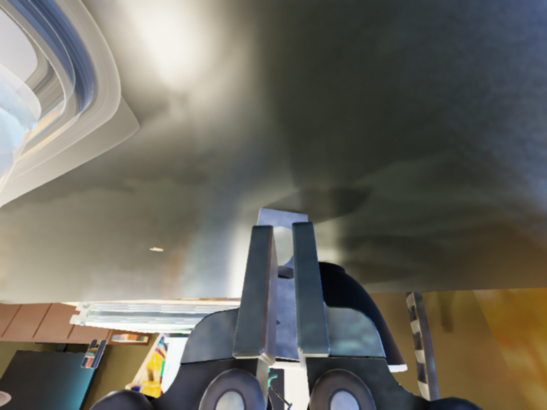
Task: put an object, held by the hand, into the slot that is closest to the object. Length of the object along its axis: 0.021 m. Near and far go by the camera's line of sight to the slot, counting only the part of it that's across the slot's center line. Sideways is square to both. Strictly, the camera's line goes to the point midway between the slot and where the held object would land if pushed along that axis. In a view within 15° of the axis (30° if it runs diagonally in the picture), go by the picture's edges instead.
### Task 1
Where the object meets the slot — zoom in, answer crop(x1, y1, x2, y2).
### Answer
crop(240, 210, 340, 310)
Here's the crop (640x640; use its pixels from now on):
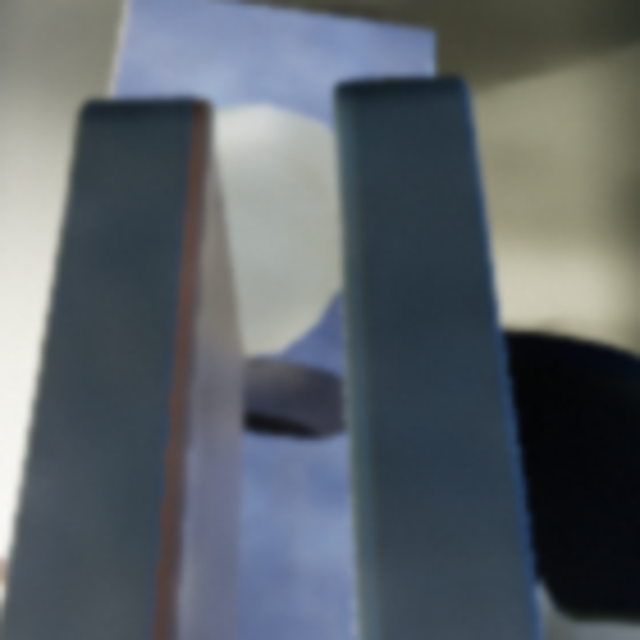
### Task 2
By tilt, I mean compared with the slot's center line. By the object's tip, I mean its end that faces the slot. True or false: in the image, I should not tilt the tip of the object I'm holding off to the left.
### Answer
False
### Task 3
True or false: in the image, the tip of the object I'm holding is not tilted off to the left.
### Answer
True
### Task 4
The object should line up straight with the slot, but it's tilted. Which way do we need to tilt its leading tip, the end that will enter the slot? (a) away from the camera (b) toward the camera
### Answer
a
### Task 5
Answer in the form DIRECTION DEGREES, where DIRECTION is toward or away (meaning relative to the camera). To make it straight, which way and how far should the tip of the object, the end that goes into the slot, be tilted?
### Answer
away 16
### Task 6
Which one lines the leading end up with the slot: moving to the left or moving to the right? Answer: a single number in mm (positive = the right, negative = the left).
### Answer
+2
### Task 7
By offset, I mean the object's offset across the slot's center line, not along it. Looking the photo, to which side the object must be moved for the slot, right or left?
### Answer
Right
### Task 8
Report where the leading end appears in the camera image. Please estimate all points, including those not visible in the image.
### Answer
[240, 352]
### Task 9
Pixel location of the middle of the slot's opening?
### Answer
[251, 394]
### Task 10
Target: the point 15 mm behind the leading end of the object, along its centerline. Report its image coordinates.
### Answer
[256, 184]
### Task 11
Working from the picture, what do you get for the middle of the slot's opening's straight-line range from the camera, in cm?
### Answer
9.5 cm
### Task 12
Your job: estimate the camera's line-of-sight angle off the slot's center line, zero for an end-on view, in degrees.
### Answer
18
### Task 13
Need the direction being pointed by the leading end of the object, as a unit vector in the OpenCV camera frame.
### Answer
[-0.04, 0.78, 0.62]
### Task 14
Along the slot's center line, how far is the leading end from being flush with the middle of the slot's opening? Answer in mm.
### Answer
8 mm
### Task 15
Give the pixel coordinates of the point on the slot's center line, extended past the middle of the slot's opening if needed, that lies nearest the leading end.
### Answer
[266, 356]
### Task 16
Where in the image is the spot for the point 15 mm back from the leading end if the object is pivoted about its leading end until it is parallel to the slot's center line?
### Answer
[273, 260]
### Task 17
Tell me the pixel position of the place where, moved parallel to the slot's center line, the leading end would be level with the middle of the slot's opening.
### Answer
[227, 390]
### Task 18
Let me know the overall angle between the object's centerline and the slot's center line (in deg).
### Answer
18
